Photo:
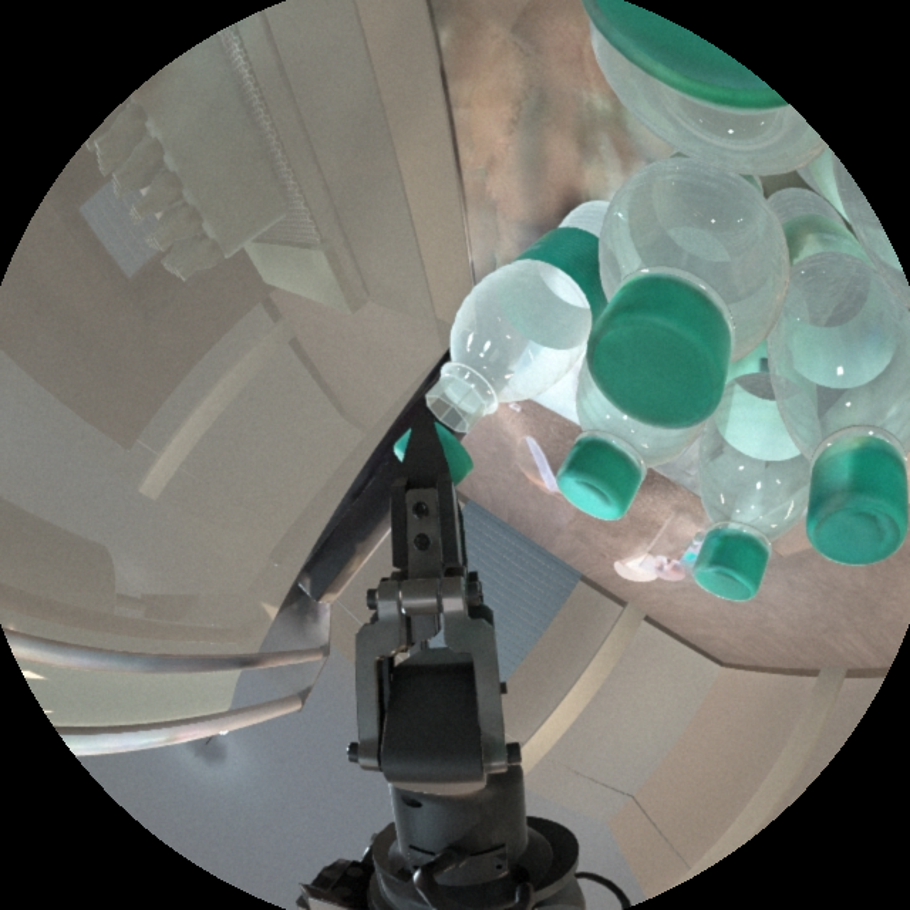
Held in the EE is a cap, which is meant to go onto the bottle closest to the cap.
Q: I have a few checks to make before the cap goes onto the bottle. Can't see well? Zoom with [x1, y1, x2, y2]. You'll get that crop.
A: [400, 370, 550, 520]
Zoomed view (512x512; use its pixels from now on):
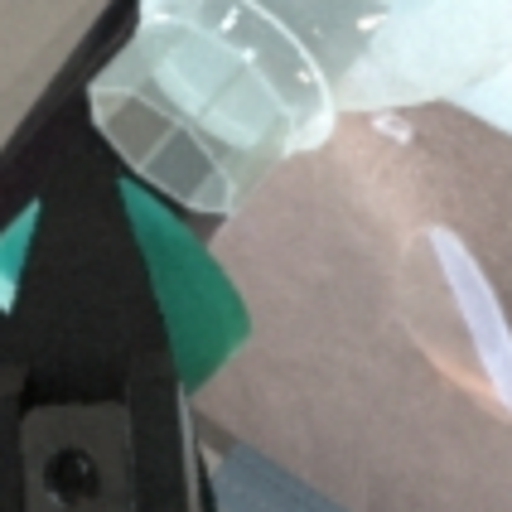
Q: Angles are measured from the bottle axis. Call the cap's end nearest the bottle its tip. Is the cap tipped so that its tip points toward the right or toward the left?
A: Its tip points toward the right.
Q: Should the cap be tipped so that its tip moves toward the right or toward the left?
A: Its tip should move toward the left.
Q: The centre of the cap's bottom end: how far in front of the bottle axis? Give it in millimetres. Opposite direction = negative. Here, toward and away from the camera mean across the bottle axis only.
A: 3.7
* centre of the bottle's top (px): [161, 151]
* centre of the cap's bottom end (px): [160, 252]
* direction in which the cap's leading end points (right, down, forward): [0.67, -0.69, 0.27]
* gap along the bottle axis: 11.7 mm
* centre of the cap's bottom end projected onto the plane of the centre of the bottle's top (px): [216, 185]
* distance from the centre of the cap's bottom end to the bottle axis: 9.1 mm
